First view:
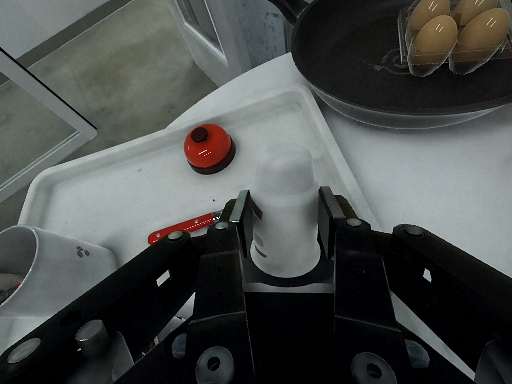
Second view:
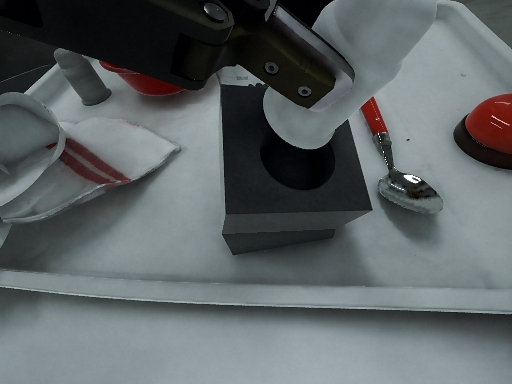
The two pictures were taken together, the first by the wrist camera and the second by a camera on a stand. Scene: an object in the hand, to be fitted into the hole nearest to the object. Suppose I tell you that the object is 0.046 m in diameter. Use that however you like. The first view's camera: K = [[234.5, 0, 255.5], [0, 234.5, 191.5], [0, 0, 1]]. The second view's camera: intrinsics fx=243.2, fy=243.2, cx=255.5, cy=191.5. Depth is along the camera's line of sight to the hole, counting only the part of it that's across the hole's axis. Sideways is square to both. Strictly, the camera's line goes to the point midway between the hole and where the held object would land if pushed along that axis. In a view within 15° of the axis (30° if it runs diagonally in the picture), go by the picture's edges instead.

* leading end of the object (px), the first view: (284, 249)
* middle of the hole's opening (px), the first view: (309, 250)
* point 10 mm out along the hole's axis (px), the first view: (310, 242)
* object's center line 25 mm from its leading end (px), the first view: (284, 219)
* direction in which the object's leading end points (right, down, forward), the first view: [0.07, 0.86, 0.51]
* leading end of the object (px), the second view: (300, 113)
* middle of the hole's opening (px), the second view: (298, 153)
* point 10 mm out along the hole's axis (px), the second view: (304, 144)
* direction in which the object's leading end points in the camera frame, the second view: [-0.35, 0.31, 0.88]
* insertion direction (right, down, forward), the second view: [-0.17, 0.38, 0.91]
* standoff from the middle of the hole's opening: 12.4 mm
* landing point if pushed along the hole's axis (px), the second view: (293, 126)
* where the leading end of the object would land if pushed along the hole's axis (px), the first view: (284, 259)
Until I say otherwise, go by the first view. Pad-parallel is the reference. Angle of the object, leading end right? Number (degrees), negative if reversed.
-1
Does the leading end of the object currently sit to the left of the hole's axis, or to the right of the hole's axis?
left
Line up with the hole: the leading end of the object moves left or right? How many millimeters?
16.6 mm right
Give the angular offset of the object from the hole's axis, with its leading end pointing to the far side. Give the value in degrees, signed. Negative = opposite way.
-11
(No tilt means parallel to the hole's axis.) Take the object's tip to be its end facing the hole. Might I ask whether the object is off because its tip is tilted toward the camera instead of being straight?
Yes
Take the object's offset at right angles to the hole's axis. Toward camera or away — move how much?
10.1 mm away from the camera.
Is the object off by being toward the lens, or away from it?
Toward the lens, 10.1 mm.
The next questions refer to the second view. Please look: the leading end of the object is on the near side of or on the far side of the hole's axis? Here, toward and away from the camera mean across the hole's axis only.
far side
